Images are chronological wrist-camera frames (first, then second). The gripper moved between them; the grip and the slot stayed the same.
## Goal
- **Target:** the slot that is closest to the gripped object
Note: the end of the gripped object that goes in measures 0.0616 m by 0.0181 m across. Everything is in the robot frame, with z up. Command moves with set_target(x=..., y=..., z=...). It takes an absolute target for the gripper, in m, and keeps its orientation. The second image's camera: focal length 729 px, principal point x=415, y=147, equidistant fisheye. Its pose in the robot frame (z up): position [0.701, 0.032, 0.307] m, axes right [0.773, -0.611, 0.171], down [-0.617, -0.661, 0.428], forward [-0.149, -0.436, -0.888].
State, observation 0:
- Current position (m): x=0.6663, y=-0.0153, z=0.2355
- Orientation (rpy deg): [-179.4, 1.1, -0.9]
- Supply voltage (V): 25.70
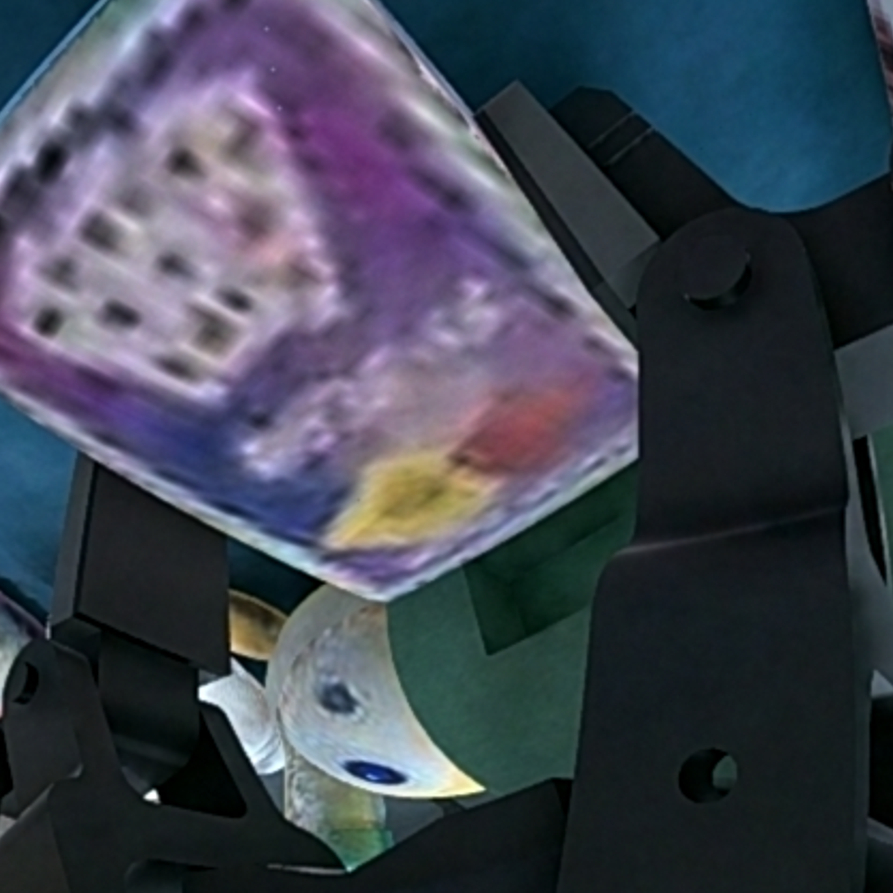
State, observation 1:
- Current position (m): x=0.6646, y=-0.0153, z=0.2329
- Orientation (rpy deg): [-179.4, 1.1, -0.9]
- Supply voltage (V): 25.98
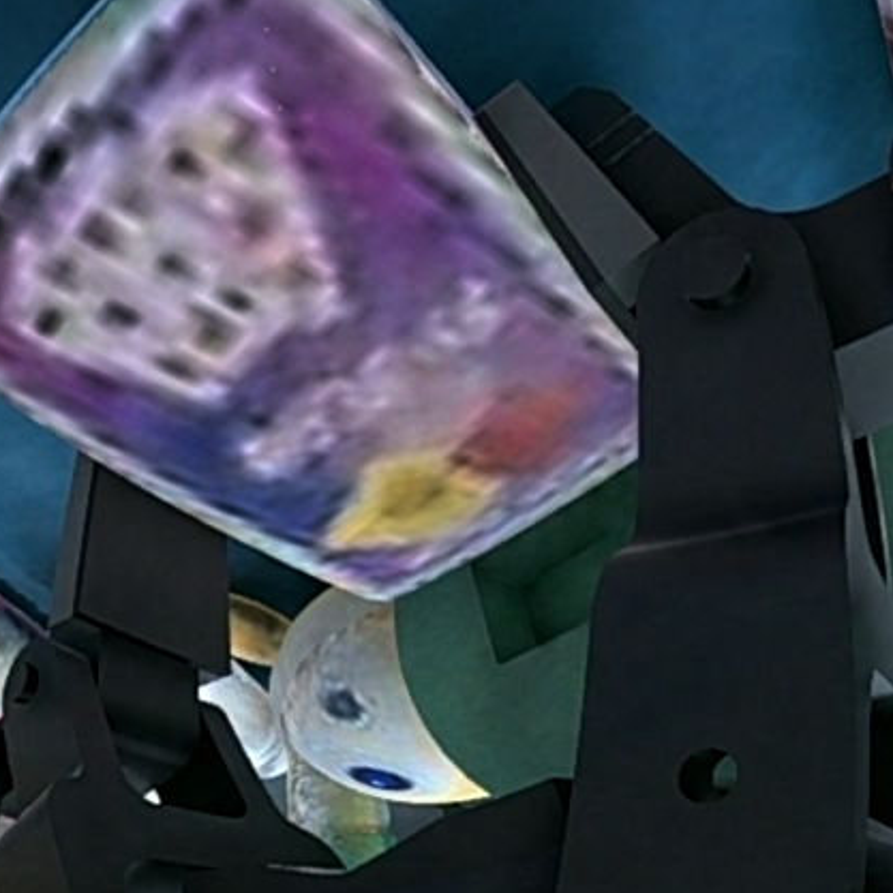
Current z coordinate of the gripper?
0.2329 m
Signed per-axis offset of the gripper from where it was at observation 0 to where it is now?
x=-0.0017, y=0.0000, z=-0.0026
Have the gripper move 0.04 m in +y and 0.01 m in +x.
set_target(x=0.6746, y=0.0247, z=0.2329)
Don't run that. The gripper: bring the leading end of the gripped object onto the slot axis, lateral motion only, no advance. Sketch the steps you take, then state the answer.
Now at x=0.6646, y=-0.0153, z=0.2329
Move by x=0.0091, y=0.0000, z=0.0072
x: 0.6646 + 0.0091 = 0.6737
y: -0.0153 + 0.0000 = -0.0153
z: 0.2329 + 0.0072 = 0.2401
=> set_target(x=0.6737, y=-0.0153, z=0.2401)
